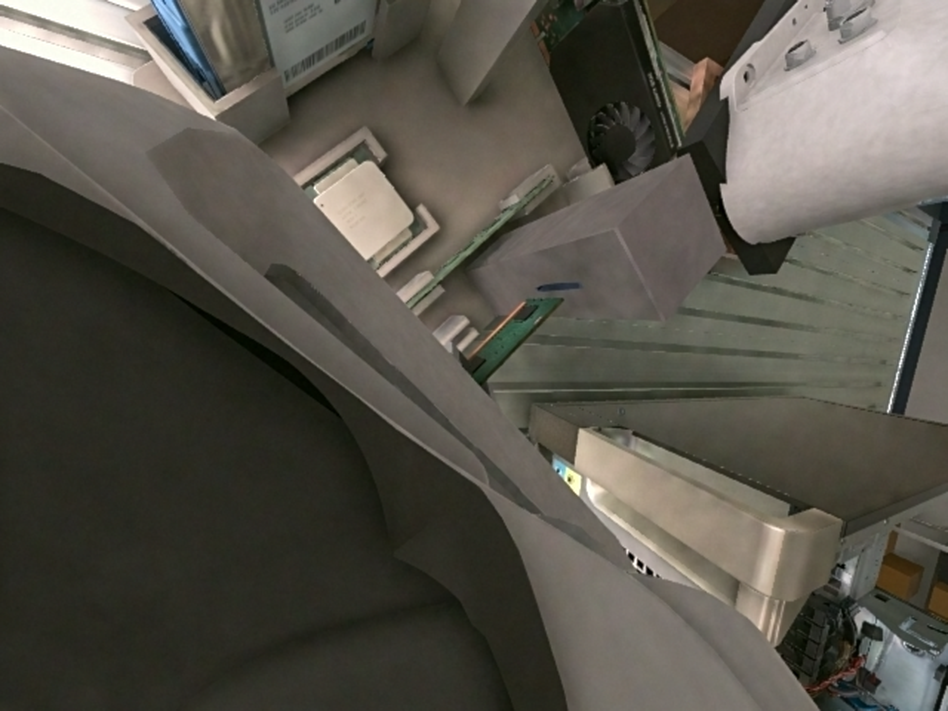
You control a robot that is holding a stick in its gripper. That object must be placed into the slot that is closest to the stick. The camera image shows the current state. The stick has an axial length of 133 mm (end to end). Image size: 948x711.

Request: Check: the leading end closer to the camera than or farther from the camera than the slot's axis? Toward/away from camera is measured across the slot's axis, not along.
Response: Farther
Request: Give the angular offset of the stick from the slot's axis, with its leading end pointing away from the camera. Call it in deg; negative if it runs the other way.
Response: -1
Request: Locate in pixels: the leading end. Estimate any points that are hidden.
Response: [544, 299]
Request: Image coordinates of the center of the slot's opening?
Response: [556, 287]
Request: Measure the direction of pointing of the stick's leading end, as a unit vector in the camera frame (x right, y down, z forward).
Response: [0.69, -0.70, 0.18]
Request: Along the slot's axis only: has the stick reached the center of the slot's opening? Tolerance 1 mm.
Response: No
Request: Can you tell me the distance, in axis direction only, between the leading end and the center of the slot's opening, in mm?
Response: 5 mm
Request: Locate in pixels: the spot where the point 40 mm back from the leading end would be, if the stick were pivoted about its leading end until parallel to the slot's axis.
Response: [488, 355]
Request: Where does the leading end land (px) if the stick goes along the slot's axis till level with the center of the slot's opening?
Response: [550, 292]
